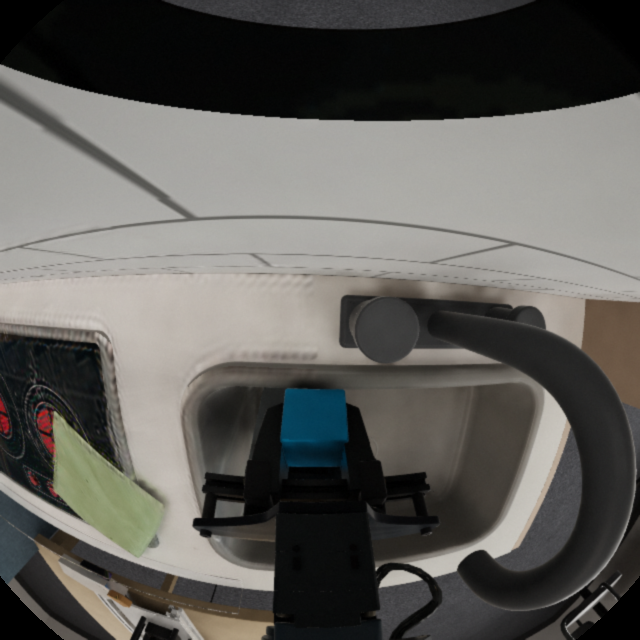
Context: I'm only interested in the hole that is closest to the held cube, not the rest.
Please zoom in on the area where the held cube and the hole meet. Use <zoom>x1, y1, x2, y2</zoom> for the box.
<zoom>210, 390, 370, 550</zoom>
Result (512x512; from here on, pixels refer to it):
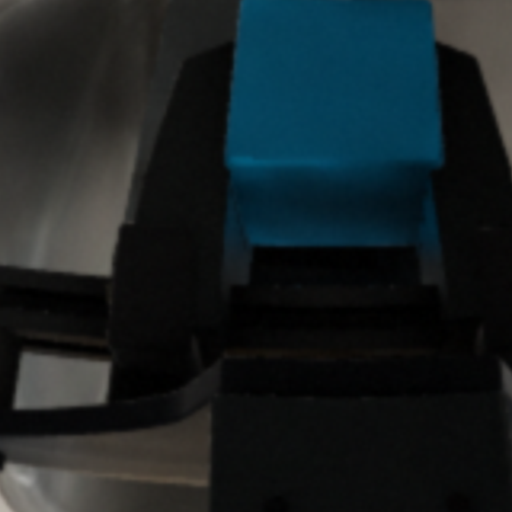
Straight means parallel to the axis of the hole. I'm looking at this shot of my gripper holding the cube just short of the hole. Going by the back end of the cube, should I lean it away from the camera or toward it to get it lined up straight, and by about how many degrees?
Away from the camera, 6°
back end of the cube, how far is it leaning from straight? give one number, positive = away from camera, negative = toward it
-6°
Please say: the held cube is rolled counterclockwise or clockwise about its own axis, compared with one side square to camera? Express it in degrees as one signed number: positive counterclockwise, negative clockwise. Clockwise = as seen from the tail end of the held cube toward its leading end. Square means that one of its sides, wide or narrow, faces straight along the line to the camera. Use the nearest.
4
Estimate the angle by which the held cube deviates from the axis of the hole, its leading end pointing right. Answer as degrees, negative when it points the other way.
1
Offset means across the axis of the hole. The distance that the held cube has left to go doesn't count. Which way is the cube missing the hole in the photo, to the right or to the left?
It's missing it to the right.
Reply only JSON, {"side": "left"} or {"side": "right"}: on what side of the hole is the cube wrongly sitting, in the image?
{"side": "right"}
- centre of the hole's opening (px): (289, 182)
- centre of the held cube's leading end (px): (330, 168)
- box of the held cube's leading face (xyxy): [234, 89, 422, 251]
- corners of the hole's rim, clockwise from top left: (204, 99), (384, 111), (387, 272), (180, 259)
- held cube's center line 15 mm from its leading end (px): (334, 125)
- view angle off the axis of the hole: 32°
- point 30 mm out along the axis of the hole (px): (294, 79)
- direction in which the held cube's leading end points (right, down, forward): [-0.06, 0.79, 0.61]
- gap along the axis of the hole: 6 mm
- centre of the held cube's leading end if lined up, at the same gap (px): (290, 163)
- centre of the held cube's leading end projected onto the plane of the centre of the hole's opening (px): (328, 187)
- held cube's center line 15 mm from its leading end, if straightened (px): (335, 117)
